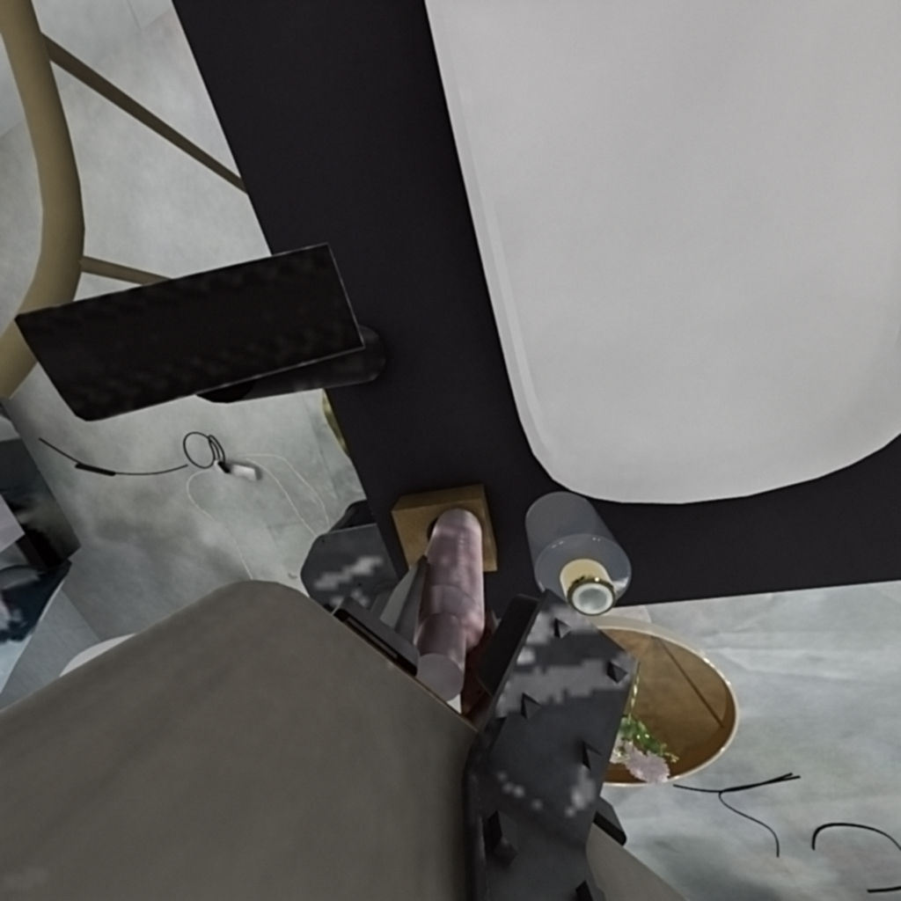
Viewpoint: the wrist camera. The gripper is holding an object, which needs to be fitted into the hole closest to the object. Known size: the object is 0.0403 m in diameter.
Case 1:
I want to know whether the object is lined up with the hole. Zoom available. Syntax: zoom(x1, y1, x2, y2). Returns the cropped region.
zoom(260, 370, 600, 710)
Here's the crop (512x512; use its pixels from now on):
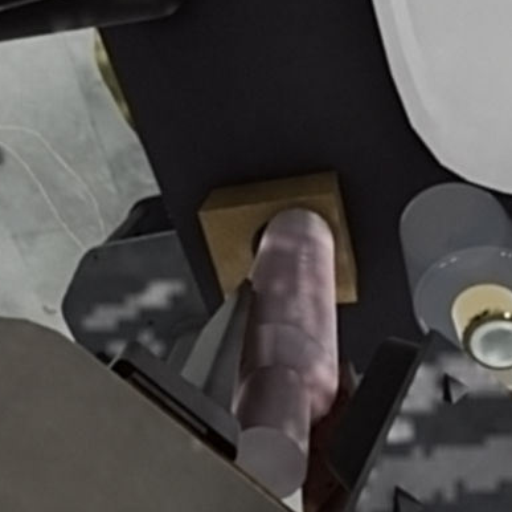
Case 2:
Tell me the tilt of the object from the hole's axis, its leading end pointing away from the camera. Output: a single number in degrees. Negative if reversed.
10.5
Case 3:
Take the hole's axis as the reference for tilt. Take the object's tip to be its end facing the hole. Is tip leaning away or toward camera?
away
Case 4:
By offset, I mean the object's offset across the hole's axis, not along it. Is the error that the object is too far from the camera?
No
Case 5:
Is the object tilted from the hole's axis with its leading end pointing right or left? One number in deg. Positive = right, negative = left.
-1.2
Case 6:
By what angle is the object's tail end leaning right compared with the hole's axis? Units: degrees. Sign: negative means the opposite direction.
1.2
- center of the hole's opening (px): (286, 250)
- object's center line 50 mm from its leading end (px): (291, 284)
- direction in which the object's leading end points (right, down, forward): [0.09, -0.13, 0.99]
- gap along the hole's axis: 5.4 mm
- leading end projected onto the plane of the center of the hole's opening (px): (299, 236)
